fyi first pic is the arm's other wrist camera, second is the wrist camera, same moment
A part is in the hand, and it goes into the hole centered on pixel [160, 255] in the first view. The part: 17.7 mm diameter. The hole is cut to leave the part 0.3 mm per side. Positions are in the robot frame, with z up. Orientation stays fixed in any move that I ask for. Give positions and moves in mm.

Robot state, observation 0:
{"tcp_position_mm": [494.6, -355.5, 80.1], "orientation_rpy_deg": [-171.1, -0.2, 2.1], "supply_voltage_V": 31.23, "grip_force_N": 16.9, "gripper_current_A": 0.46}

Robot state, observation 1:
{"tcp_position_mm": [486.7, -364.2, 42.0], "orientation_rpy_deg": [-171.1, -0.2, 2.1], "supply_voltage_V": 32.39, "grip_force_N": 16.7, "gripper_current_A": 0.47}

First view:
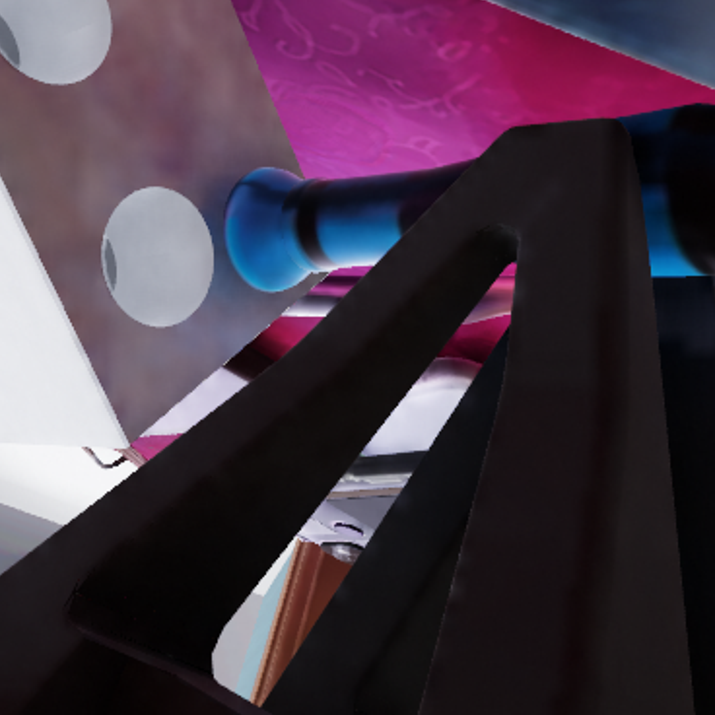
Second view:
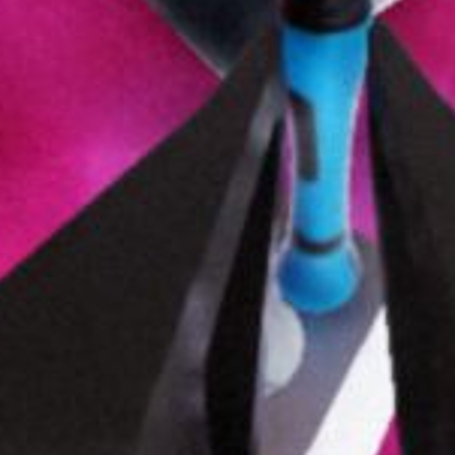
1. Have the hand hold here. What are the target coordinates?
[486.7, -364.2, 42.0]

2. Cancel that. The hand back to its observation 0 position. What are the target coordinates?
[494.6, -355.5, 80.1]
